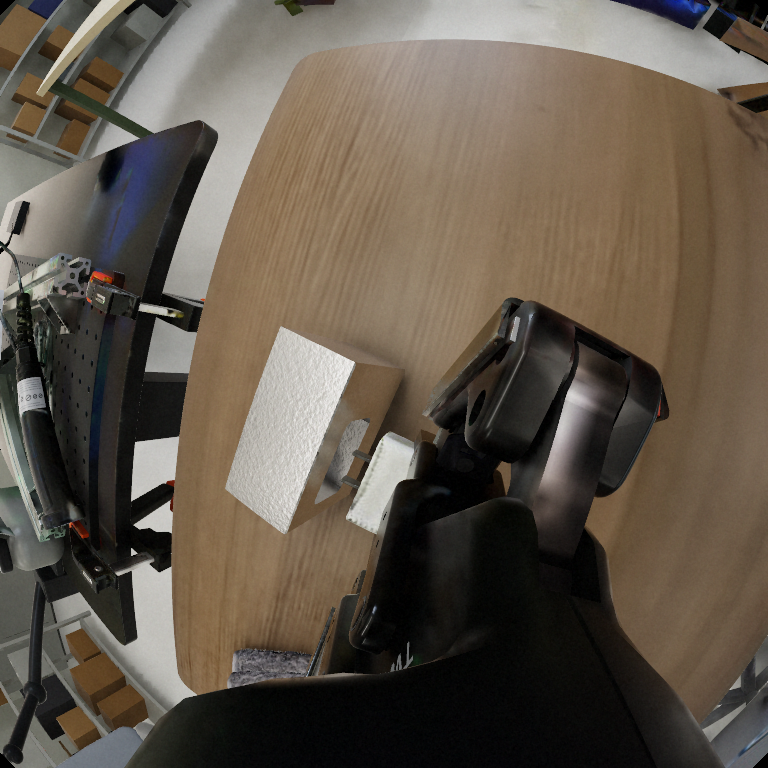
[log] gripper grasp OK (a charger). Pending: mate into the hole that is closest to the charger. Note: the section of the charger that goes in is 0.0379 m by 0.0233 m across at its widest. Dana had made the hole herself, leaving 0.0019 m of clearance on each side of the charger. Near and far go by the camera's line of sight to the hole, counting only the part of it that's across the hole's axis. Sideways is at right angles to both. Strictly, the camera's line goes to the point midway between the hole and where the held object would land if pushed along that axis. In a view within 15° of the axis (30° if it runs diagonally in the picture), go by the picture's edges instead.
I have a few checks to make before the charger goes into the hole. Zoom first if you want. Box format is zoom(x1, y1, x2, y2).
zoom(240, 390, 410, 560)
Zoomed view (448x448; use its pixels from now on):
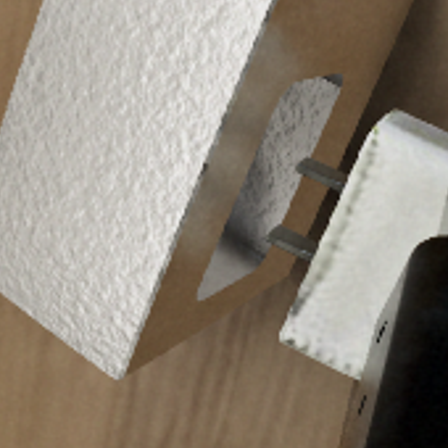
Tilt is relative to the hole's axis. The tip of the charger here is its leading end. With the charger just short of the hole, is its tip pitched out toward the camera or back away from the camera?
Out toward the camera
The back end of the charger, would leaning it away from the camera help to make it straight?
No
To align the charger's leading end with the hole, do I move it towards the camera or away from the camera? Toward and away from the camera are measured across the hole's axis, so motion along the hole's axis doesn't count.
Away
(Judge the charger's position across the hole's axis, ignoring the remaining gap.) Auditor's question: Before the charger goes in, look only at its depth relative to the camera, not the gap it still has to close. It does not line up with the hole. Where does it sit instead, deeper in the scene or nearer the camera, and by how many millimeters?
Nearer the camera, 9.9 mm
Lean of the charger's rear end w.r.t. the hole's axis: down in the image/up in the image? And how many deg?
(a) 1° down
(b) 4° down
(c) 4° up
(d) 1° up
c
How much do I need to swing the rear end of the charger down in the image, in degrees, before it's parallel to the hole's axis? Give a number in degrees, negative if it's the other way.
4
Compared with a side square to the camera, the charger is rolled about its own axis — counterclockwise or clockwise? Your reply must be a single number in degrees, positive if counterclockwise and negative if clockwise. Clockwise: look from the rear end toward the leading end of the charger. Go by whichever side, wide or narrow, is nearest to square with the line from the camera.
20
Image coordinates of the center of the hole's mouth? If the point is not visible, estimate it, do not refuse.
[272, 185]
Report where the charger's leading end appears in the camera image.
[285, 197]
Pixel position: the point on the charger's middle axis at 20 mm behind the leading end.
[400, 252]
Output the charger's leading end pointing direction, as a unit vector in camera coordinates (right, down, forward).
[-0.90, -0.40, 0.16]
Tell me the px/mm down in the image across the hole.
5.9
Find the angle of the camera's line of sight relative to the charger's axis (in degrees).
81°
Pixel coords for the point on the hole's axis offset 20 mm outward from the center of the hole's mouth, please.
[373, 244]
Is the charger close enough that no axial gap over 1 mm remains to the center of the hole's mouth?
No
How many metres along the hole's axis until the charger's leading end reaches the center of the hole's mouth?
0.0060 m
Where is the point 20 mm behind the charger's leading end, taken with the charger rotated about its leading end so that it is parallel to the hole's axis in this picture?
[394, 260]
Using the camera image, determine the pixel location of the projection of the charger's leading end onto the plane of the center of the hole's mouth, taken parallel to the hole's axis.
[254, 179]
